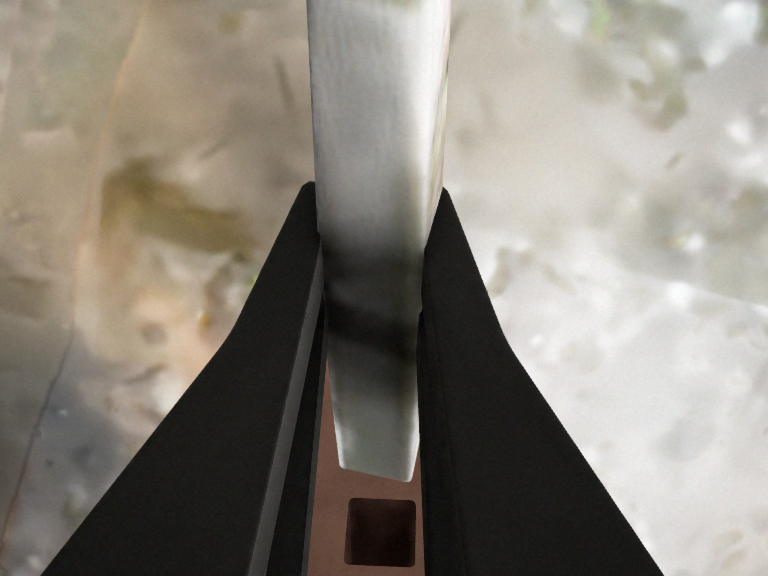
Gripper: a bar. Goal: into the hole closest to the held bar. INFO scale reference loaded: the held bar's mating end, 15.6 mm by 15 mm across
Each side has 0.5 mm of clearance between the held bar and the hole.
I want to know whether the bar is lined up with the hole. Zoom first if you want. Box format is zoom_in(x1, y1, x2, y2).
zoom_in(160, 146, 590, 576)
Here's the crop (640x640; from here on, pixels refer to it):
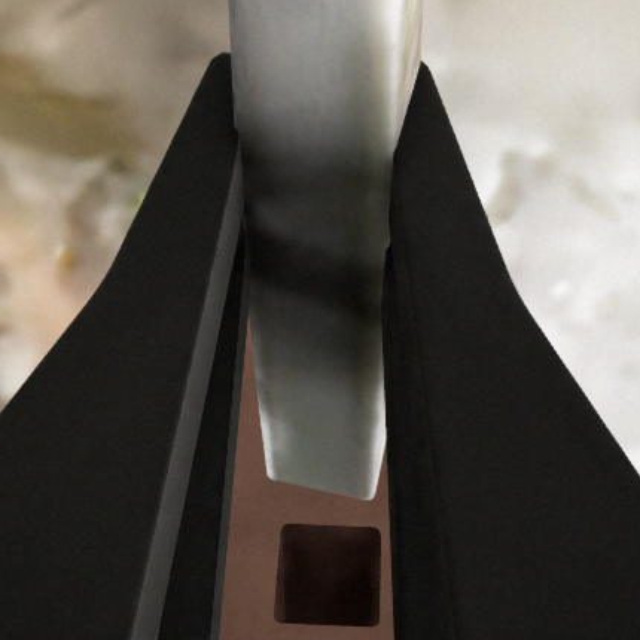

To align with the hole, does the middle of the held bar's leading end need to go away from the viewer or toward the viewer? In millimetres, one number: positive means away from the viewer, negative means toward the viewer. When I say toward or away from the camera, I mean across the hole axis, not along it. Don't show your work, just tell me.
-3.0

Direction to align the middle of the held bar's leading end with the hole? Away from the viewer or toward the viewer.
toward

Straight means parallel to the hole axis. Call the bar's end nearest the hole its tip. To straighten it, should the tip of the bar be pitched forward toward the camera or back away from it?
The tip should be pitched forward toward the camera.

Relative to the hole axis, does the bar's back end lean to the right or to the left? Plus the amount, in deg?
left, 1°

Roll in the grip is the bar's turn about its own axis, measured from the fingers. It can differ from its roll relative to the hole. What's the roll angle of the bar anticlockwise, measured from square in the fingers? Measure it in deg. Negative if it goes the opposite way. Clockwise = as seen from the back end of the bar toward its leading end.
-12

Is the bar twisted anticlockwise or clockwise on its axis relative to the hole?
clockwise

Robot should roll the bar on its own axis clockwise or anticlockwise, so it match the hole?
anticlockwise
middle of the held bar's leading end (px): (331, 441)
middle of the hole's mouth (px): (328, 574)
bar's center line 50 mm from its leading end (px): (330, 258)
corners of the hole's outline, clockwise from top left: (280, 523), (381, 527), (379, 627), (273, 622)
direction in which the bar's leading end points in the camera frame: [0.00, 0.53, 0.85]

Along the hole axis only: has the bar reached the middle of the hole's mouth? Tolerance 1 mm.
no
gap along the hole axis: 34.2 mm
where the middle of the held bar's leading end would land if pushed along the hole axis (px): (329, 556)
